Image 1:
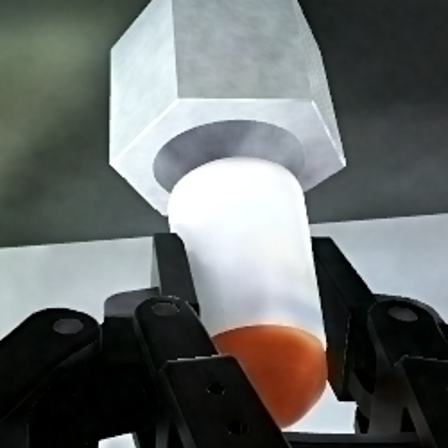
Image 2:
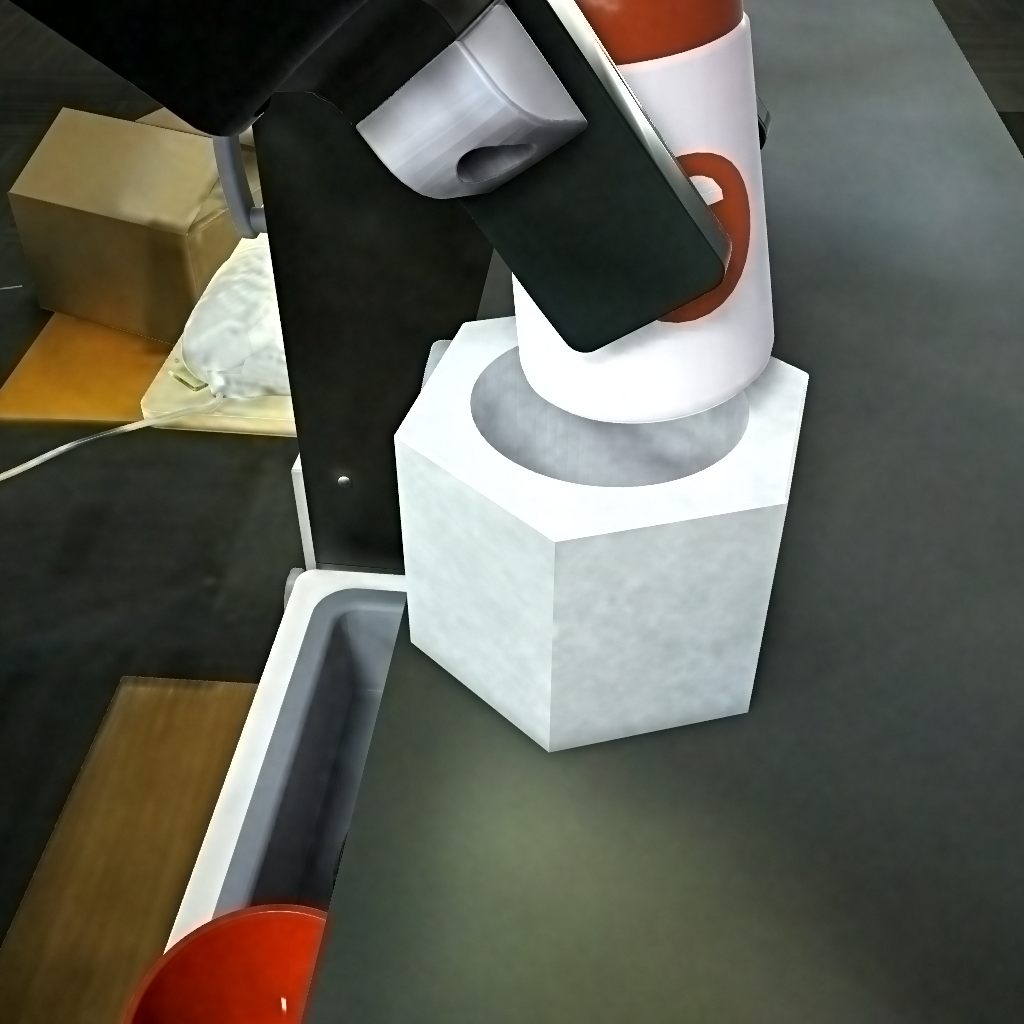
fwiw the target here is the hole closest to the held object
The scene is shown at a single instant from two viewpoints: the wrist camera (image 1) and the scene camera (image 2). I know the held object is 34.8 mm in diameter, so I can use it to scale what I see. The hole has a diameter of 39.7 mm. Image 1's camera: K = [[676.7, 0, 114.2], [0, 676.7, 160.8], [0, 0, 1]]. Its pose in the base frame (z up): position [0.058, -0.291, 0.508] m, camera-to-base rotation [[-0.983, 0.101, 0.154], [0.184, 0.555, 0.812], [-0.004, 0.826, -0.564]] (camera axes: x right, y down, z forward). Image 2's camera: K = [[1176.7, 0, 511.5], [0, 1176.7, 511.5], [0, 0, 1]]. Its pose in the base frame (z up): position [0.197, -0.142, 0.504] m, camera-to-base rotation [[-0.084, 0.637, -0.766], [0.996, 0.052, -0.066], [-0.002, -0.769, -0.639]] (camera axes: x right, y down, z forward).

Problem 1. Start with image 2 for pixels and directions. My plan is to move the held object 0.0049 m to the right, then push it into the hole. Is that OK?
Not yet. That move goes the wrong way. Tilt the held object's back end 8 deg to the right, pivoting on its leading end. Shift the held object 0.0049 m to the left. Then push it straight in.
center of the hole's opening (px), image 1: [228, 166]
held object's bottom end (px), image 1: [233, 196]
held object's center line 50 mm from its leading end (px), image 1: [260, 376]
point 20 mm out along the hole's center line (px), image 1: [235, 233]
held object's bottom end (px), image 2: [646, 363]
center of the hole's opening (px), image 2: [608, 401]
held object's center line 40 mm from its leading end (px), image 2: [623, 74]
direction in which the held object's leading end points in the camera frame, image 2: [0.14, 0.79, 0.60]
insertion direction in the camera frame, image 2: [0.00, 0.77, 0.64]
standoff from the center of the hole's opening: 0.0063 m
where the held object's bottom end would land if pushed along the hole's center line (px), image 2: [643, 400]
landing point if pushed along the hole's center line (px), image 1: [231, 176]

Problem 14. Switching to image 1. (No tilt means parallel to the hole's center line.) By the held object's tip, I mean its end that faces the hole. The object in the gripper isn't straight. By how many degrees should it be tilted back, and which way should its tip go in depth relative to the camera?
8°, tip toward the camera

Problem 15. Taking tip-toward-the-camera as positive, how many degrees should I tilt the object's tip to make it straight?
8 degrees

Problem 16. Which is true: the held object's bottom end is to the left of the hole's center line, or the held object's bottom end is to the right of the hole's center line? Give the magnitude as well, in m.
right, 0.0004 m
